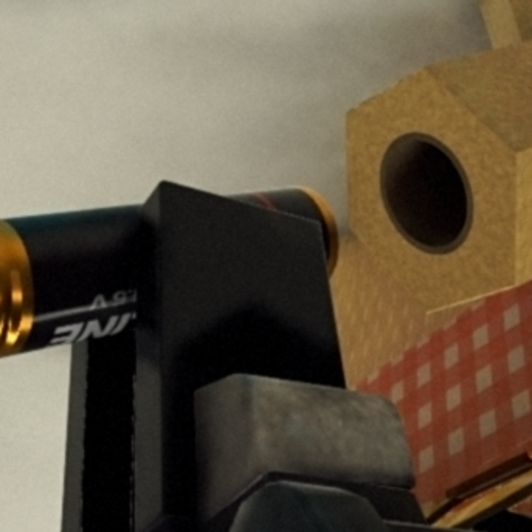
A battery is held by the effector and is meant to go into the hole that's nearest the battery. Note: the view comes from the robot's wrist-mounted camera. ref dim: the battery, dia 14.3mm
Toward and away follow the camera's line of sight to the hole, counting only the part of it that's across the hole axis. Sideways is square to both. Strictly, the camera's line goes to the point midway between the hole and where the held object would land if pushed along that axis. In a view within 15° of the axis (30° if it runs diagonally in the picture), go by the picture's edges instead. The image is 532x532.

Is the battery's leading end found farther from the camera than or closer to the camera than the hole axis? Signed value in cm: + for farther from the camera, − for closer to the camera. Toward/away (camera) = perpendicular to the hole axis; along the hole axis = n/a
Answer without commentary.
-0.39
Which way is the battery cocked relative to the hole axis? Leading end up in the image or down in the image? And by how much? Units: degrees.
Down, 8 deg
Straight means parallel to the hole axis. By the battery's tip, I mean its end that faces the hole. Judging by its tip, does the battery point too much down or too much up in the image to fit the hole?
down
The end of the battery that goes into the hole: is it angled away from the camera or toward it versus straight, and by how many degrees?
Away from the camera, 5°
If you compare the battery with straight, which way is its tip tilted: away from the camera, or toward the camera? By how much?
Away from the camera, 5 degrees
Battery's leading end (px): (306, 237)
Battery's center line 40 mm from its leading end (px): (35, 282)
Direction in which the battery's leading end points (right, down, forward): [0.72, 0.00, 0.70]
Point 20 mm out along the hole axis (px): (333, 227)
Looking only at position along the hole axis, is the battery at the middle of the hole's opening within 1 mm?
No
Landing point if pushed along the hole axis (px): (441, 187)
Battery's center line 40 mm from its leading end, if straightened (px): (34, 339)
